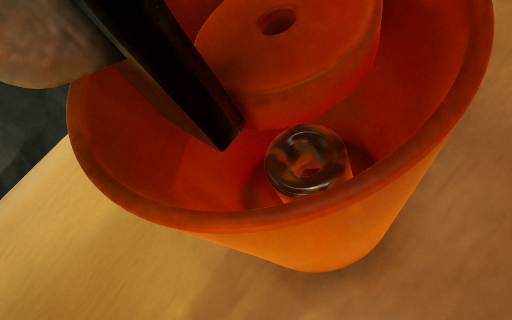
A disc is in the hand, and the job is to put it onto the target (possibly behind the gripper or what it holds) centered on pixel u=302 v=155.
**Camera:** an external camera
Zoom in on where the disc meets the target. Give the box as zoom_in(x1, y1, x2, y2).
zoom_in(160, 0, 460, 300)
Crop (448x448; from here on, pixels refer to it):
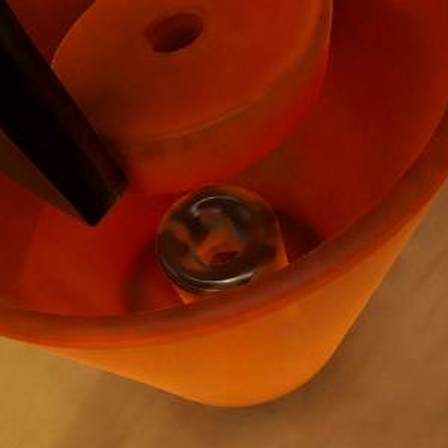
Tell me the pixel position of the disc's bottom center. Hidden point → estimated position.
(187, 87)
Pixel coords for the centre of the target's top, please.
(213, 232)
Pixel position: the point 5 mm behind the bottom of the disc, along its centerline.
(177, 60)
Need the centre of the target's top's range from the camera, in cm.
10.7 cm
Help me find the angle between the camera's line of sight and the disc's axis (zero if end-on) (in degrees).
49.3
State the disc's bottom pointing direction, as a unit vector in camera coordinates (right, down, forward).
[0.35, 0.49, 0.80]
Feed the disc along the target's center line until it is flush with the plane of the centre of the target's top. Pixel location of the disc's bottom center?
(233, 233)
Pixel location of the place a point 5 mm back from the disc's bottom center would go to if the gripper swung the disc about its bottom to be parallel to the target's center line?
(179, 60)
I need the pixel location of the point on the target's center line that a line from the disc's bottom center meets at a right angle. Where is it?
(158, 89)
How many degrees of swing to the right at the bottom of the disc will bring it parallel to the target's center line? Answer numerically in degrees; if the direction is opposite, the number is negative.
-2.5
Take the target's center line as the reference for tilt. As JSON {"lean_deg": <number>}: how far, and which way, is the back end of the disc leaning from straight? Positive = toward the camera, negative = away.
{"lean_deg": -1.8}
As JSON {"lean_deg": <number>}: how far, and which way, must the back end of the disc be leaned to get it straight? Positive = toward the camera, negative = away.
{"lean_deg": 1.8}
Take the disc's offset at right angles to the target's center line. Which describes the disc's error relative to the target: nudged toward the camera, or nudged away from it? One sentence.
It's nudged toward the camera.
